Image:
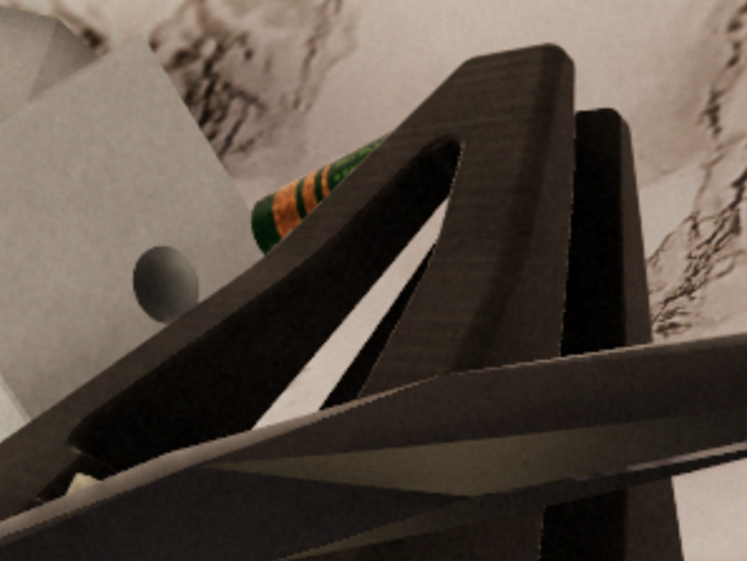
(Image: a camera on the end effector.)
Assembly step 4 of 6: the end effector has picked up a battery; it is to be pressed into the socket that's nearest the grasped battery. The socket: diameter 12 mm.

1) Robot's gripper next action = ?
Swing the battery's tail end 5.1° toward the bottom of the picture and 11.2° to the near side, pivoting on its leading end. Shift the battery 1.6 mm toward the bottom of the picture and 2.1 mm to the far side. Then slide it straight in.
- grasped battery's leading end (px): (272, 236)
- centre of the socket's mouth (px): (166, 284)
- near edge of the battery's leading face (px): (248, 243)
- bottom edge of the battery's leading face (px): (287, 271)
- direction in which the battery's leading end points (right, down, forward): [-0.69, 0.35, 0.63]
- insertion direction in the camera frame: [-0.59, 0.23, 0.77]

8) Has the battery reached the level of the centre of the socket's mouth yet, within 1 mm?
no
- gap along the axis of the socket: 29.3 mm
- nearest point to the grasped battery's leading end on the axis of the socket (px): (287, 243)
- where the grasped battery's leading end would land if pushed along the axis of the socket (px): (152, 278)
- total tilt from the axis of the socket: 12.3°
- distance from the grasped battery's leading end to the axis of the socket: 2.7 mm
